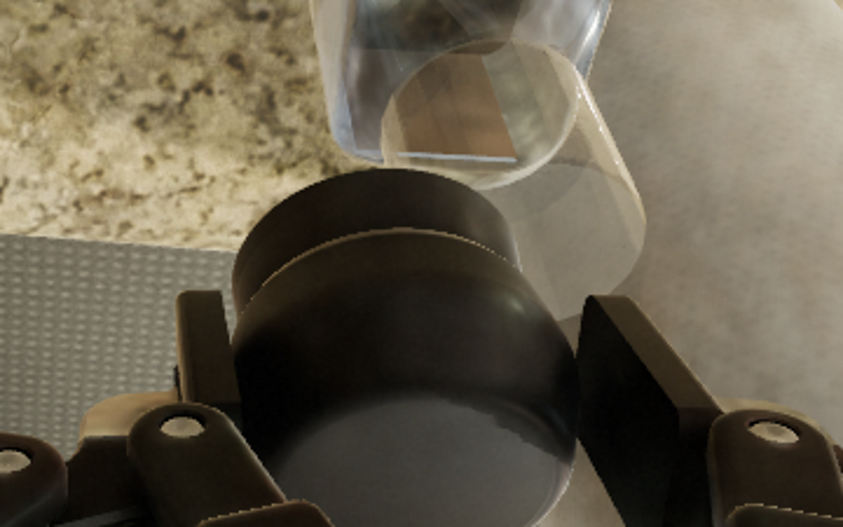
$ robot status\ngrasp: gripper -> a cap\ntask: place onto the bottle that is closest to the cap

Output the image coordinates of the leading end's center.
(373, 279)

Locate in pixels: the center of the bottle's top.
(526, 253)

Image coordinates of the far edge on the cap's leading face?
(402, 370)

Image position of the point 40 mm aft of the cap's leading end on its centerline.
(410, 475)

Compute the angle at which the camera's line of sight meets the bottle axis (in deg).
45.9°

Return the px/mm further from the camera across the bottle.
3.7

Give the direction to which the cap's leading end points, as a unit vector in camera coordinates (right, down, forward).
[0.00, -0.64, 0.77]

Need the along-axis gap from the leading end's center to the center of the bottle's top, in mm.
19 mm

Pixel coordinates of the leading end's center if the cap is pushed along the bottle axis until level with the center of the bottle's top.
(360, 206)

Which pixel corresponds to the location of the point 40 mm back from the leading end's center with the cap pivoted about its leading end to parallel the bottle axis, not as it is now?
(408, 479)

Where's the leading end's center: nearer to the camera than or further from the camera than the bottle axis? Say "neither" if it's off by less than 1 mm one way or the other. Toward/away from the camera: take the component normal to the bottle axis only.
Nearer

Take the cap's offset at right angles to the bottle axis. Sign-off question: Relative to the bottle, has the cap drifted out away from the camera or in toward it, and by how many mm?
In toward the camera, 22 mm

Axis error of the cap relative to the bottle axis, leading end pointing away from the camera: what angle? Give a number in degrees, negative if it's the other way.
1.3
